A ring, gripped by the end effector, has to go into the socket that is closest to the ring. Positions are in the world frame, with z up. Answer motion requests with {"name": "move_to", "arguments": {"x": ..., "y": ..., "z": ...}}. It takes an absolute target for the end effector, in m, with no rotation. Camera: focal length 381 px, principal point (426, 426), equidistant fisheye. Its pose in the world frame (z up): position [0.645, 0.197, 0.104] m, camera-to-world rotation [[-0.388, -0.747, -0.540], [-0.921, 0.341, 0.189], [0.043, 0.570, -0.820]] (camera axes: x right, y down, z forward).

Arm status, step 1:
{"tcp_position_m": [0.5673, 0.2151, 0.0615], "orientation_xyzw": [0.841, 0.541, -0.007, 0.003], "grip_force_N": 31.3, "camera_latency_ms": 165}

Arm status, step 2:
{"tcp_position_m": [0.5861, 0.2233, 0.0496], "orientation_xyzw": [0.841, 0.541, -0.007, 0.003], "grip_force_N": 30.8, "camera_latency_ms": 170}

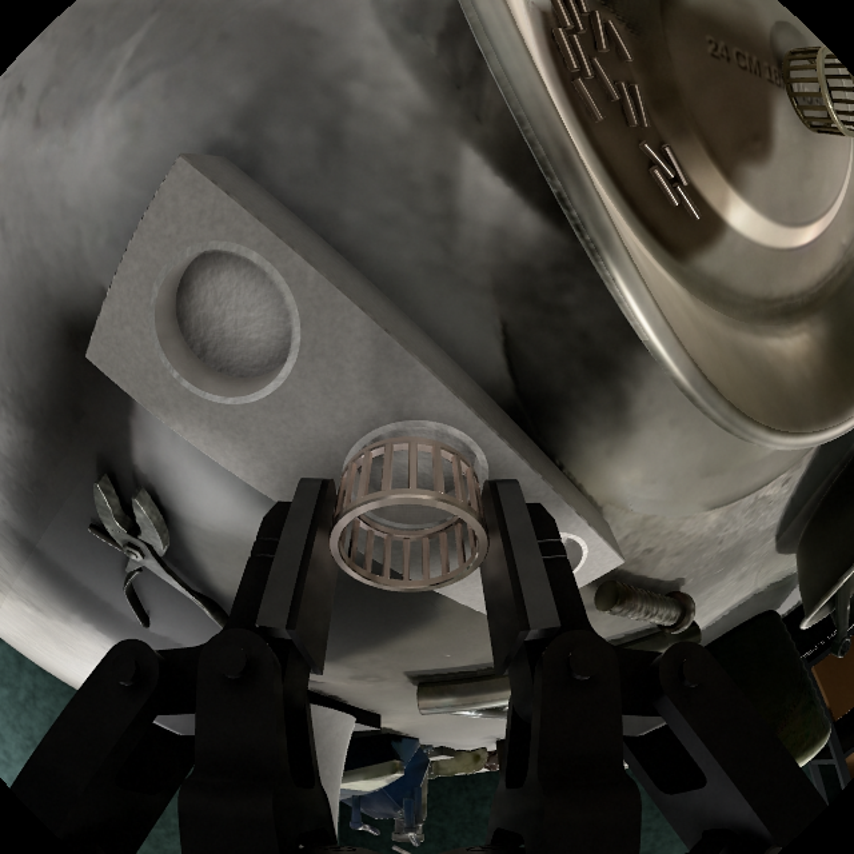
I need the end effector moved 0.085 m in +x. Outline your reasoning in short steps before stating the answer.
Now at [0.5861, 0.2233, 0.0496]
Move by [0.0850, 0.0000, 0.0000]
x: 0.5861 + 0.0850 = 0.6711
y: 0.2233 + 0.0000 = 0.2233
z: 0.0496 + 0.0000 = 0.0496
Answer: {"name": "move_to", "arguments": {"x": 0.6711, "y": 0.2233, "z": 0.0496}}
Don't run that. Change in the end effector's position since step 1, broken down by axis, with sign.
[0.0188, 0.0082, -0.0119]
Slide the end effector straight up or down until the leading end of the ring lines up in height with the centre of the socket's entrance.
{"name": "move_to", "arguments": {"x": 0.5861, "y": 0.2233, "z": 0.0347}}
